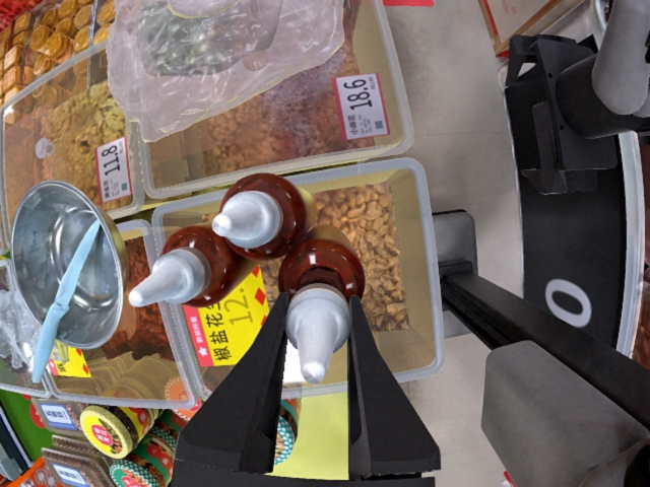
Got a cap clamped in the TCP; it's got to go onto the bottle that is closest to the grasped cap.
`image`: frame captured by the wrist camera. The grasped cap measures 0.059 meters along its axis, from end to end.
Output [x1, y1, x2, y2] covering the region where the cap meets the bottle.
[220, 230, 380, 390]
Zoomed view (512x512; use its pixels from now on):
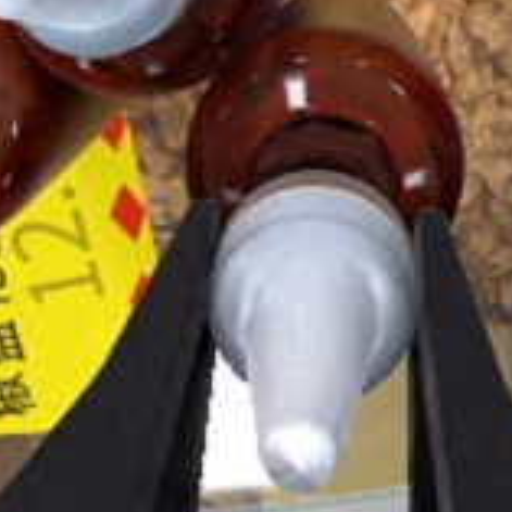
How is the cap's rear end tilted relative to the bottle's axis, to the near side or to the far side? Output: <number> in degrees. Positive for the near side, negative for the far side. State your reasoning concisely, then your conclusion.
Leading end at (316, 261)
50 mm back along its center line: (304, 426)
If it were straight, that would be at (295, 421)
The difference has a component of 4.3 px to the far side
At about 8.67 px/mm, that's 4.3 / 8.67 = 0.5 mm
Its rear end leans asin(0.5 / 50) = 1° that way, so its leading end points to the near side
=> -1
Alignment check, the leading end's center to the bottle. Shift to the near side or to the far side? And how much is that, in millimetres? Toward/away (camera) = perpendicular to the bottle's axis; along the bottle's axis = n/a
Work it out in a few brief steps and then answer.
Leading end at (316, 261), bottle at (317, 220)
Gap along the axis ≈ 3.1 mm
Pushed straight on, it lands at (317, 255)
Its miss has a component of 33.9 px to the far side
Scale that way ≈ 6.45 px/mm
Offset = 33.9 / 6.45 = 5.3 mm
=> Near side, 5.3 mm
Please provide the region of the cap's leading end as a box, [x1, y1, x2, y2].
[220, 168, 412, 349]
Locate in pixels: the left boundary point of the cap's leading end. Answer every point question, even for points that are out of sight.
(220, 248)
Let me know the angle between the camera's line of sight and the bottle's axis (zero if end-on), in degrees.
17 degrees
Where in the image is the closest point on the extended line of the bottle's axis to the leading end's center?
(316, 227)
